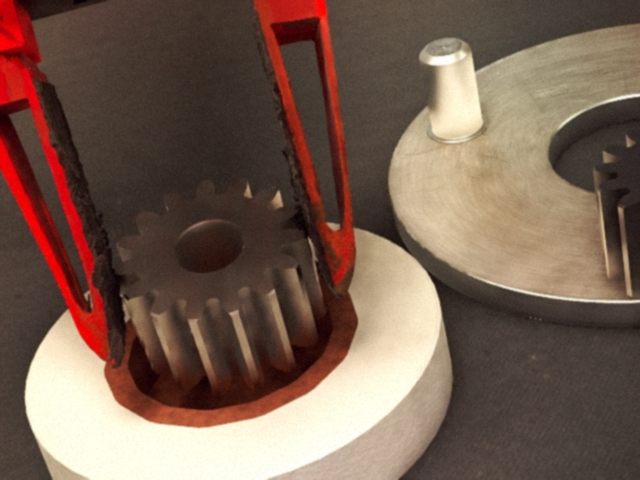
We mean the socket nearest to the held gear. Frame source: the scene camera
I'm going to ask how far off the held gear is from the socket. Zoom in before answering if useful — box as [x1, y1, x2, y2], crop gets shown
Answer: [90, 120, 450, 480]
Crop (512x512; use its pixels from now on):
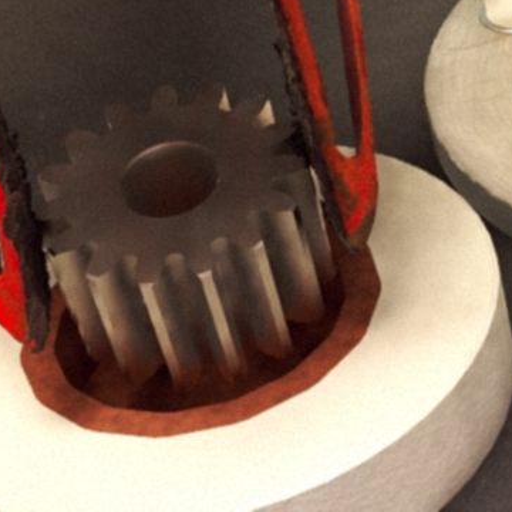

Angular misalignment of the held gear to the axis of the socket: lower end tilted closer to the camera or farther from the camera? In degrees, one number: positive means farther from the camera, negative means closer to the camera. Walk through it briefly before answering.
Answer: If it were straight, the held gear would be seen about 55° from end-on
It's seen about 43° from end-on
Its rear end leans 55 - 43 = 12° closer to the camera, so its lower end points farther from the camera
=> 12
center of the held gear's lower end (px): (204, 288)
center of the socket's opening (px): (199, 312)
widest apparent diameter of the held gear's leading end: 265 px
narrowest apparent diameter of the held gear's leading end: 192 px
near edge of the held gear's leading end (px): (233, 385)
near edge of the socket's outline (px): (225, 402)
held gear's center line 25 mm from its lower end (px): (169, 179)
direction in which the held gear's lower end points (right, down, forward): [0.17, 0.69, 0.70]
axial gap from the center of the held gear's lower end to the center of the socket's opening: 5.0 mm
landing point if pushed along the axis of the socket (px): (211, 312)
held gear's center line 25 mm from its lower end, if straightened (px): (166, 159)
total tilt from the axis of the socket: 11 degrees
